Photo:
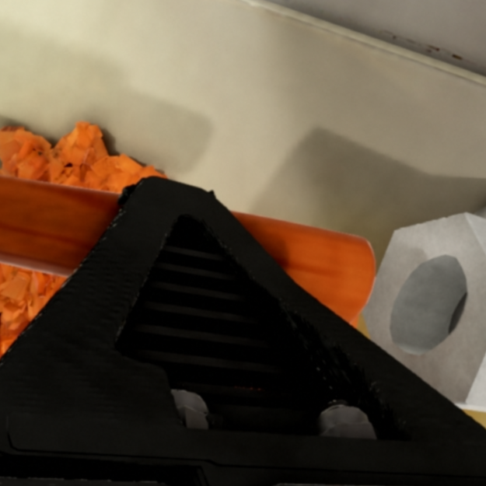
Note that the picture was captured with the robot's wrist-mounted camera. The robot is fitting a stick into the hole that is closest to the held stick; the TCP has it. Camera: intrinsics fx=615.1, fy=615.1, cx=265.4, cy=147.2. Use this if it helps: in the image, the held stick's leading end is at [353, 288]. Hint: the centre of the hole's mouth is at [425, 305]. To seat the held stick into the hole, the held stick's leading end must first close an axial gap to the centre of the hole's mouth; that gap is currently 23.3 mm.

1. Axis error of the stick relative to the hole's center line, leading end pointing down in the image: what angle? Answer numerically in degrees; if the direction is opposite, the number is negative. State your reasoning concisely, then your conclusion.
Leading end at [353, 288]
50 mm back along its center line: [158, 249]
If it were straight, that would be at [166, 243]
The difference has a component of 8.0 px down in the image
At about 4.8 px/mm, that's 8.0 / 4.8 = 1.7 mm
Its tail end leans asin(1.7 / 50) = 2° that way, so its leading end points up in the image
=> -2
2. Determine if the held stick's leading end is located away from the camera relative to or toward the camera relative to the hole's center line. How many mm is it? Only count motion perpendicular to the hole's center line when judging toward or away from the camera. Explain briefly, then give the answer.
Leading end at [353, 288], hole at [425, 305]
Gap along the axis ≈ 23.3 mm
Pushed straight in, it lands at [423, 305]
Its miss has a component of 1.9 px away from the camera
Scale that way ≈ 2.75 px/mm
Offset = 1.9 / 2.75 = 0.7 mm
=> 0.7 mm away
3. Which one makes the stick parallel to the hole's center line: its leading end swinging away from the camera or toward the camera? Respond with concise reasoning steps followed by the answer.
If it were straight, the stick would be seen about 53° from end-on
It's seen about 57° from end-on
Its tail end leans 57 - 53 = 4° away from the camera, so its leading end points toward the camera
=> away
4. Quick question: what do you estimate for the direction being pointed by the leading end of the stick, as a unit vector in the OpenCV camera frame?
[0.89, 0.25, 0.37]
